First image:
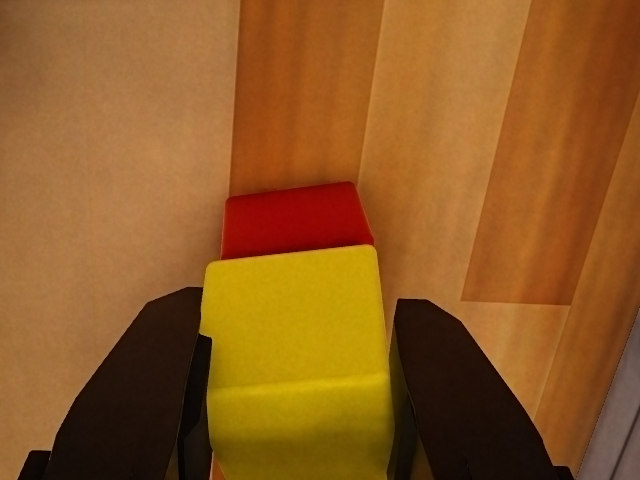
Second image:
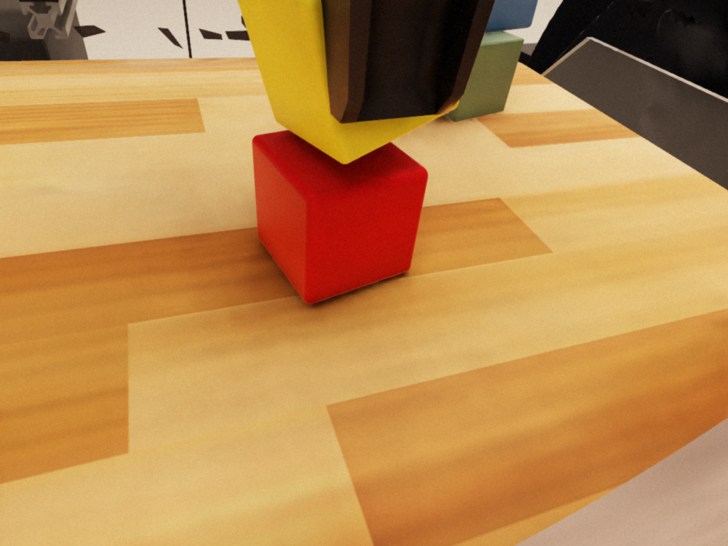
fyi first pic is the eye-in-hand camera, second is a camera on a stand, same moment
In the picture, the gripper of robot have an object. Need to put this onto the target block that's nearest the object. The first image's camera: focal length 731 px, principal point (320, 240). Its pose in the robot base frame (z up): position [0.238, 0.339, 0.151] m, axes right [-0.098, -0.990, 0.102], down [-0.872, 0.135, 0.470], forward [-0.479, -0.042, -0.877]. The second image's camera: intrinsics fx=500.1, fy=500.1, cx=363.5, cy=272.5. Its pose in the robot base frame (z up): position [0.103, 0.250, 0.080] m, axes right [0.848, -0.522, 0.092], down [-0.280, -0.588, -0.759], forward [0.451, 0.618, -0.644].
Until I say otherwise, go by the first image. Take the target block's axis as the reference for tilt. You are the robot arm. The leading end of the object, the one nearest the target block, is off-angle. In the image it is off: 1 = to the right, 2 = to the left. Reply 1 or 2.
1
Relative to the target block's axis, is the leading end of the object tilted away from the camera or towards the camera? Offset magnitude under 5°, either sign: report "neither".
Towards
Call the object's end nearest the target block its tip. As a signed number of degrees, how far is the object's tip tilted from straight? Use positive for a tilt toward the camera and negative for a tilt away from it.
+14°
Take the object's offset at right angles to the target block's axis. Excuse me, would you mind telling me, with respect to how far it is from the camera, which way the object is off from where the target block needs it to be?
Too near the camera
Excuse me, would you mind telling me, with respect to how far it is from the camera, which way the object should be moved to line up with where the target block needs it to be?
Farther from the camera
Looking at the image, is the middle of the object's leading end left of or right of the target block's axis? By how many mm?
0.5 mm left
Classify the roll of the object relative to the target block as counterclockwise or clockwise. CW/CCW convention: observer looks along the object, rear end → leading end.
Counterclockwise
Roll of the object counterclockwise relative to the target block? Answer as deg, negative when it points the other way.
3
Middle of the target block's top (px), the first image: (305, 312)
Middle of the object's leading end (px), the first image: (302, 305)
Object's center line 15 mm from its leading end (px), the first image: (302, 370)
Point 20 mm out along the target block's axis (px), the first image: (315, 375)
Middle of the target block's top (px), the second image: (338, 150)
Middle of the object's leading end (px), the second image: (363, 116)
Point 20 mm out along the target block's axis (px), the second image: (344, 56)
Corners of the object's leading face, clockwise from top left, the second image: (274, 123), (377, 77), (461, 108), (345, 168)
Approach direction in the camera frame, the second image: [-0.09, 0.76, 0.64]
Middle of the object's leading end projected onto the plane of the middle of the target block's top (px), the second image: (361, 145)
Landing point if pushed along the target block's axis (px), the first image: (299, 286)
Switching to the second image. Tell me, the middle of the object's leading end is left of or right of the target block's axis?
Right
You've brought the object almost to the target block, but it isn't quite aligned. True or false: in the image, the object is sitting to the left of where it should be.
False
